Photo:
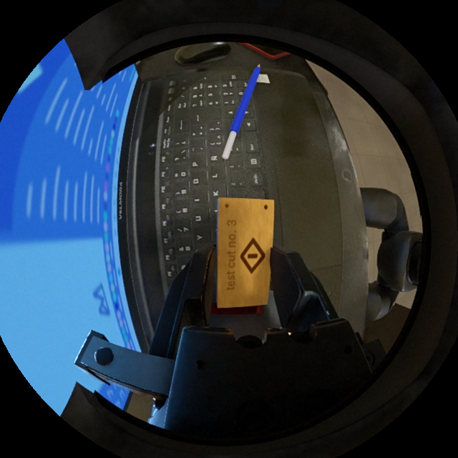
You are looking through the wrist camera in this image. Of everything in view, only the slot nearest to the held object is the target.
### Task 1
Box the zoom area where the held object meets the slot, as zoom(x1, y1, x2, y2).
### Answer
zoom(150, 170, 320, 340)
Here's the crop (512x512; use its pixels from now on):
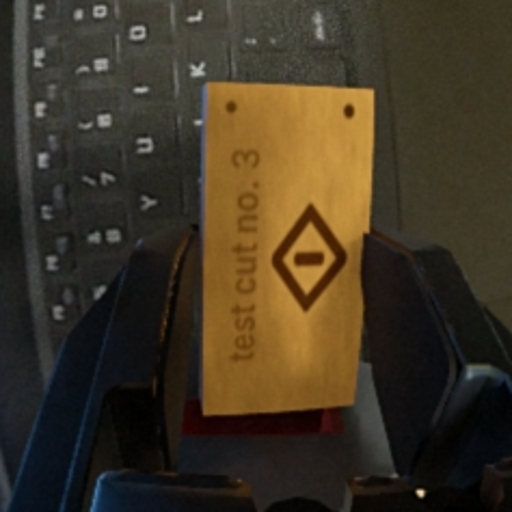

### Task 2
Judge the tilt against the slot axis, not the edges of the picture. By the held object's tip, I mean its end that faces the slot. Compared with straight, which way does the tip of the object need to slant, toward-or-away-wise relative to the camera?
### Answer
Away from the camera

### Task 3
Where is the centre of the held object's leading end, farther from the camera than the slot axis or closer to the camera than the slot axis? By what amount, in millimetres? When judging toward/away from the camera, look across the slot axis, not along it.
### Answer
Closer, 0.6 mm

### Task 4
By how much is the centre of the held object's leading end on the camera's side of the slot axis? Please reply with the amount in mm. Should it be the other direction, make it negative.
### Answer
0.6

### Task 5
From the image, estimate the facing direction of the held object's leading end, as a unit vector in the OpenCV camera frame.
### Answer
[-0.02, 1.00, 0.10]

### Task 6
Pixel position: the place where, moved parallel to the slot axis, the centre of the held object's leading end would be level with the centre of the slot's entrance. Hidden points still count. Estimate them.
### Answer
(274, 419)

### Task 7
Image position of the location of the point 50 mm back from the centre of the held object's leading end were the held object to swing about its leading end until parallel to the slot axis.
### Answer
(292, 194)

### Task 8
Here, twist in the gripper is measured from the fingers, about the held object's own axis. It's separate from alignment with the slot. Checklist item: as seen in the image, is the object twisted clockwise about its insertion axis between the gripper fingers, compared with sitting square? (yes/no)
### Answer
No

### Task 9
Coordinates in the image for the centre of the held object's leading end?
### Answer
(276, 402)

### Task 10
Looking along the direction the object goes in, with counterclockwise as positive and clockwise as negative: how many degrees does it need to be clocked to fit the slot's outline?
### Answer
-7°

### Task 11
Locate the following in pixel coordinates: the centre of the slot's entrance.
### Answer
(252, 416)

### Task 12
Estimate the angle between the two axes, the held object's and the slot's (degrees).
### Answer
15°
